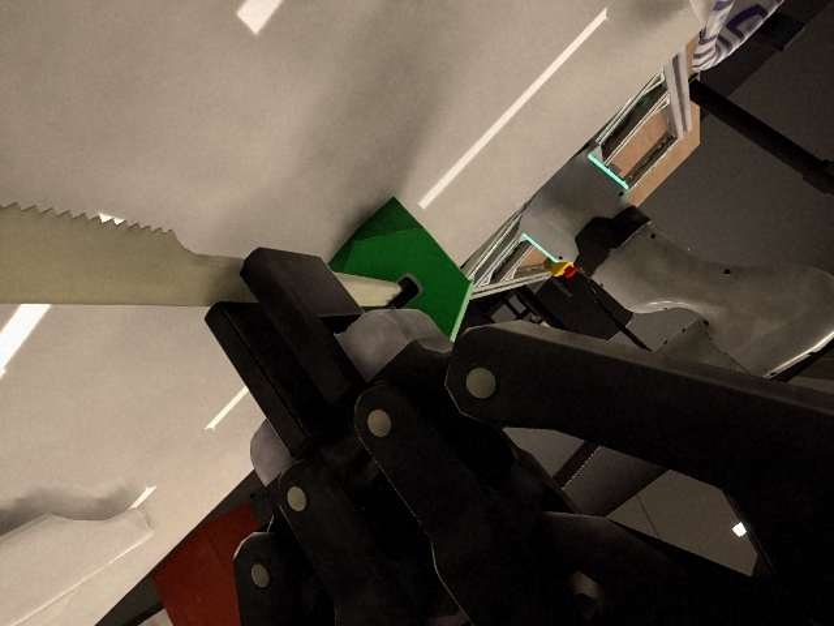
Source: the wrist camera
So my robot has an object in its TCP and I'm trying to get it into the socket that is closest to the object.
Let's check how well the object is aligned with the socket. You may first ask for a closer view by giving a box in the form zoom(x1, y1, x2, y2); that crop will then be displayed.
zoom(320, 220, 460, 360)
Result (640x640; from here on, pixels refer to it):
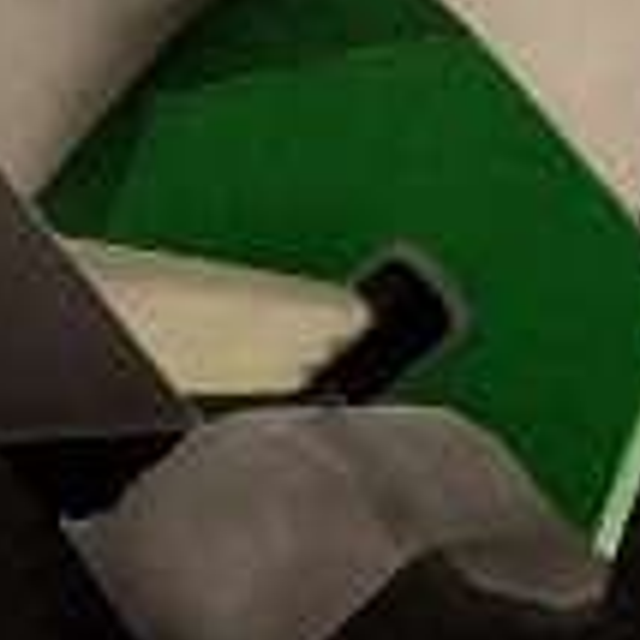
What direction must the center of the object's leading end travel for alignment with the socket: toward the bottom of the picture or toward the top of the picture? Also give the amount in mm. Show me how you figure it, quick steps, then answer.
Leading end at (329, 340), socket at (358, 347)
Gap along the axis ≈ 4.1 mm
Pushed straight in, it lands at (341, 340)
Its miss has a component of 6.6 px toward the top of the picture
Scale that way ≈ 11.85 px/mm
Offset = 6.6 / 11.85 = 0.6 mm
Answer: Down, 0.6 mm
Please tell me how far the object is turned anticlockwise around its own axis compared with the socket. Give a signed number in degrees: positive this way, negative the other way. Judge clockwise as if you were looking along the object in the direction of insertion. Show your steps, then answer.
Across its leading end, its midline runs from (318, 324) to (341, 356)
Matched to the socket, that would run from (318, 324) to (341, 356)
So it's rolled about 0°
Answer: 0
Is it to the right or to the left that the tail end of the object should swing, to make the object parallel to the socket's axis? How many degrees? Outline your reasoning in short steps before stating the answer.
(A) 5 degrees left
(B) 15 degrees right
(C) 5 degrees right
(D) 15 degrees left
Leading end at (329, 340)
20 mm back along its center line: (196, 330)
If it were straight, that would be at (261, 337)
The difference has a component of 67.7 px to the left
At about 13.38 px/mm, that's 67.7 / 13.38 = 5.1 mm
Its tail end leans asin(5.1 / 20) = 15° that way, so its leading end points to the right
Answer: B
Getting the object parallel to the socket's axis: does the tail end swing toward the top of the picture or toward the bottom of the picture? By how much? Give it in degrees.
Down, 1 degree
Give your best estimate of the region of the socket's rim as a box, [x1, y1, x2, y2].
[268, 257, 450, 435]
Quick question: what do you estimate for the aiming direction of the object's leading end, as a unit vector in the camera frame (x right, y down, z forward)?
[0.42, -0.01, 0.91]
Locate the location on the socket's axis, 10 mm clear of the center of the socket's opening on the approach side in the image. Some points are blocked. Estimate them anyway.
(330, 346)
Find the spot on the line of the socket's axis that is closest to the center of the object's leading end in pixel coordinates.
(347, 347)
